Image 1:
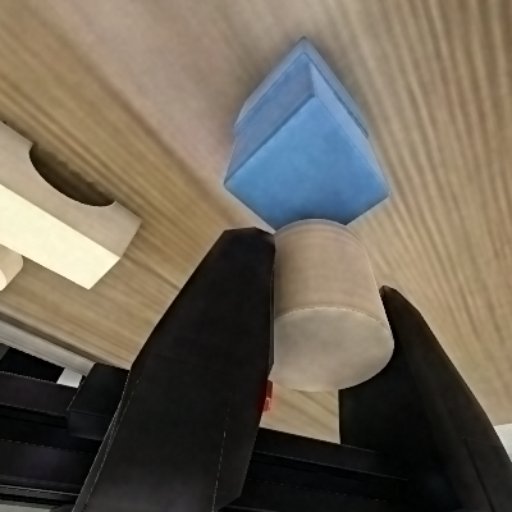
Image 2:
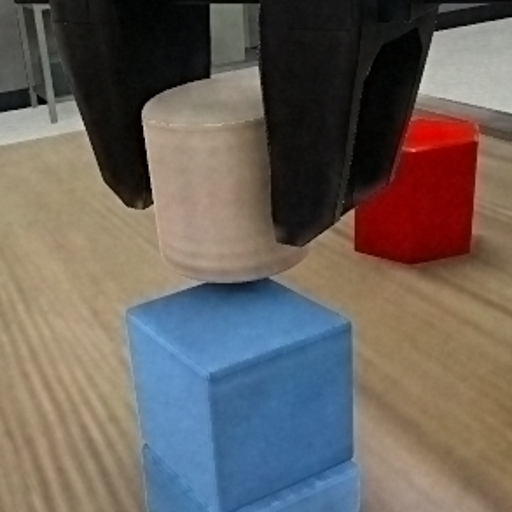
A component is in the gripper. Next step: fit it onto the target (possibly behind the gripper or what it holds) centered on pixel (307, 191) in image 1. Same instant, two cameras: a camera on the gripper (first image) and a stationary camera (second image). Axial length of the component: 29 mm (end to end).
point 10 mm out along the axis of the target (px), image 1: [308, 216]
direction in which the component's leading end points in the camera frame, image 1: [0.01, -0.66, 0.76]
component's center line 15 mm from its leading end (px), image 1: [315, 304]
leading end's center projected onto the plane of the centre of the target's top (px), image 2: [237, 266]
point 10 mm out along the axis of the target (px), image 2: [228, 258]

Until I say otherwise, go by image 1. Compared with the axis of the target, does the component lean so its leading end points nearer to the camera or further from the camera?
further

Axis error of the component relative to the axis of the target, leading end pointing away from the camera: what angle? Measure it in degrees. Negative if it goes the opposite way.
5
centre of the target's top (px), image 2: [231, 312]
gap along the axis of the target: 3.9 mm

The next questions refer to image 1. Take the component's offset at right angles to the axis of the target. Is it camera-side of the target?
No.

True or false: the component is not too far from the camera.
False
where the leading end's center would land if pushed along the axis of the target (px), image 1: [311, 254]
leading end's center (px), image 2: [236, 248]
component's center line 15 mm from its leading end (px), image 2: [229, 174]
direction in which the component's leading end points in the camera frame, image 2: [0.16, 0.86, 0.48]
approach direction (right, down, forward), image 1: [0.02, -0.71, 0.70]
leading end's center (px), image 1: [312, 263]

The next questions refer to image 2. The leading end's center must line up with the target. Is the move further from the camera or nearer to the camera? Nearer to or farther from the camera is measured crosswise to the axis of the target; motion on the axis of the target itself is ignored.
nearer
